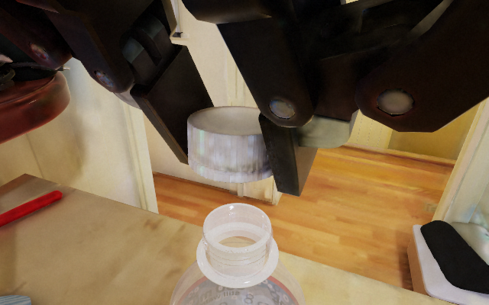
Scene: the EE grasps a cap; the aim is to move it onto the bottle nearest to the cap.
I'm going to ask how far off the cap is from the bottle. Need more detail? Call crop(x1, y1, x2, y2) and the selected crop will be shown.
crop(140, 80, 340, 280)
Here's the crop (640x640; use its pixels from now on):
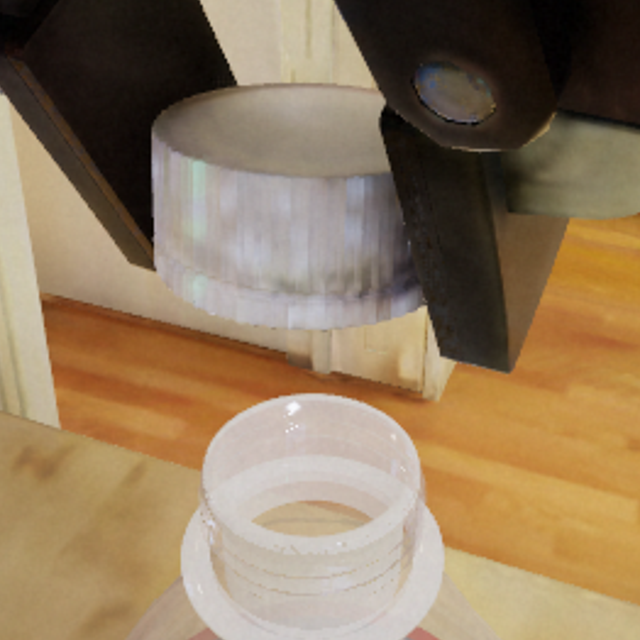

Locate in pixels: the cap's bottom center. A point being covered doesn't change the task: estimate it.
(305, 258)

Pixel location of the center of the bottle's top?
(312, 462)

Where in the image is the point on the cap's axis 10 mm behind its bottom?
(307, 166)

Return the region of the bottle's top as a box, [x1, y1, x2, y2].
[202, 394, 421, 546]

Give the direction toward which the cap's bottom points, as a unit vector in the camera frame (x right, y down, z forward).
[-0.03, 0.91, 0.41]

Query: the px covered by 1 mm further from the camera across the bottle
6.1

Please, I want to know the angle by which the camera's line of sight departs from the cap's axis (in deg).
64

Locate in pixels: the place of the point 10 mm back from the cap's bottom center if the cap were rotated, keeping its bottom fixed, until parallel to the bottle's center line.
(305, 170)

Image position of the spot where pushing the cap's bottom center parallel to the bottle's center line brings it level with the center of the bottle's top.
(306, 457)

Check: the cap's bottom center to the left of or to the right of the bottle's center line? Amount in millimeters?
0.7 mm left

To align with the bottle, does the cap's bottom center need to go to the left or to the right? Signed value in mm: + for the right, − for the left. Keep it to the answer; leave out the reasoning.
0.7

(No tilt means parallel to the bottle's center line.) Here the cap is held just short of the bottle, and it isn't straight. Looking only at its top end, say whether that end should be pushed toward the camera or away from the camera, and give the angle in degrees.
Toward the camera, 5°

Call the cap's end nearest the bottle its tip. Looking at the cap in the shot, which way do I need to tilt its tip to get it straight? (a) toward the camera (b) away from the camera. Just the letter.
b

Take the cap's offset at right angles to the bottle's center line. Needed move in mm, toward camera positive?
0.9 mm

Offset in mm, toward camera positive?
-0.9 mm

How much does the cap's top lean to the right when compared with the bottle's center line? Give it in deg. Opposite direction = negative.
1
